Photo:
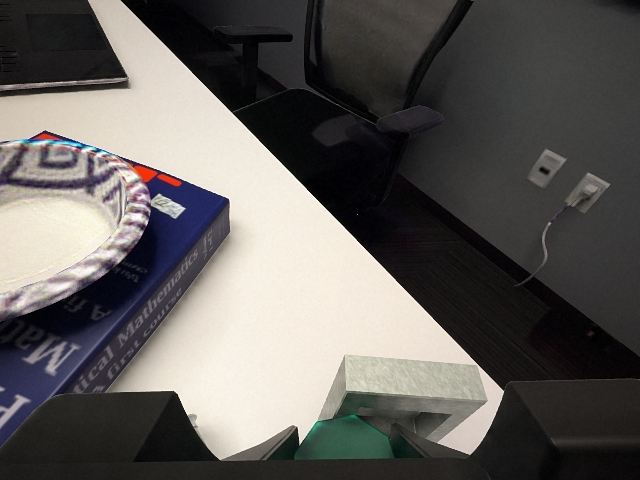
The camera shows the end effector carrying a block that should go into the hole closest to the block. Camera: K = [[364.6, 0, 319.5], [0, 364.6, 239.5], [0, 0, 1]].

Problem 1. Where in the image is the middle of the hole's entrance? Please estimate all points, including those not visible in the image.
[391, 427]
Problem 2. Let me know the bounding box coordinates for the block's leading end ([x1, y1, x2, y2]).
[312, 412, 360, 461]
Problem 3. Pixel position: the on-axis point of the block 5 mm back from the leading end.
[340, 451]
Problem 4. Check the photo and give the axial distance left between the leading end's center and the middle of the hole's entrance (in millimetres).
4.1
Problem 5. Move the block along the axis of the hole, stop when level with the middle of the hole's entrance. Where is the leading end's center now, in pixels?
[338, 428]
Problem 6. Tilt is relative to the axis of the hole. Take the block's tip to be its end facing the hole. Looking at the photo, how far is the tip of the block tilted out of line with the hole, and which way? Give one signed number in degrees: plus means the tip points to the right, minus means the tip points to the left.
-10°
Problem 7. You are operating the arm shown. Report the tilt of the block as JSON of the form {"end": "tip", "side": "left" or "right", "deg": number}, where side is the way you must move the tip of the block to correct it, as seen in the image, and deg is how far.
{"end": "tip", "side": "right", "deg": 10}
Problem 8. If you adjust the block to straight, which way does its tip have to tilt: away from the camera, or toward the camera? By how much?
Toward the camera, 6 degrees
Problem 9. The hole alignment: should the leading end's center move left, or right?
Right
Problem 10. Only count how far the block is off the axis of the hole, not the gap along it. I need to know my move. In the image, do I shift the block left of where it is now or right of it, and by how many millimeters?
Right of it, 23.7 mm
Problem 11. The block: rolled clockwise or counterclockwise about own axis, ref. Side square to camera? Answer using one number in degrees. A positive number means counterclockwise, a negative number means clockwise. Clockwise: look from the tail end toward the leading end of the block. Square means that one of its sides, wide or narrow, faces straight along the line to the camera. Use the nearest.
-1
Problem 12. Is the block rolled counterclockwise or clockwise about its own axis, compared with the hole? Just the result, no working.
Counterclockwise
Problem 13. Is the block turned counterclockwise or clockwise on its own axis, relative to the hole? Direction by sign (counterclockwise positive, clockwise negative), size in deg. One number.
13
